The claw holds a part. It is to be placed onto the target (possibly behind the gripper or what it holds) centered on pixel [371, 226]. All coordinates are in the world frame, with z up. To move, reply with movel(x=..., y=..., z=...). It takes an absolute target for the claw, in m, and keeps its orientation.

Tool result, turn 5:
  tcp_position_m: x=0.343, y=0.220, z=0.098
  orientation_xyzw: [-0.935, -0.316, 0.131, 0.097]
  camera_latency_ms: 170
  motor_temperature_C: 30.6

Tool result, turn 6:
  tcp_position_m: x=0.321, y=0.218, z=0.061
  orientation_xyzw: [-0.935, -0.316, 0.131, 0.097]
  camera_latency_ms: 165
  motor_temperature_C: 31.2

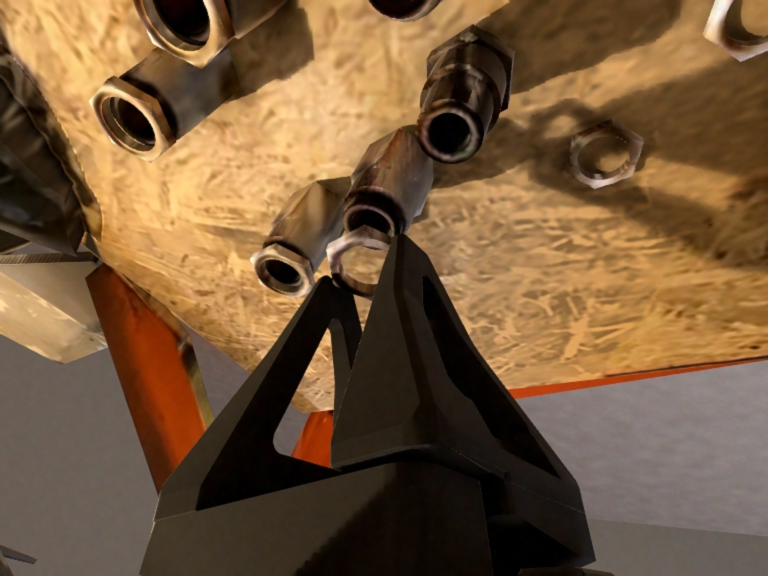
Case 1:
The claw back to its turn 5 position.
movel(x=0.343, y=0.220, z=0.098)
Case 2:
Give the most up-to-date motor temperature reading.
31.2 C
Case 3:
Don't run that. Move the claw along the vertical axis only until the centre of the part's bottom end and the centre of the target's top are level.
movel(x=0.321, y=0.218, z=0.044)
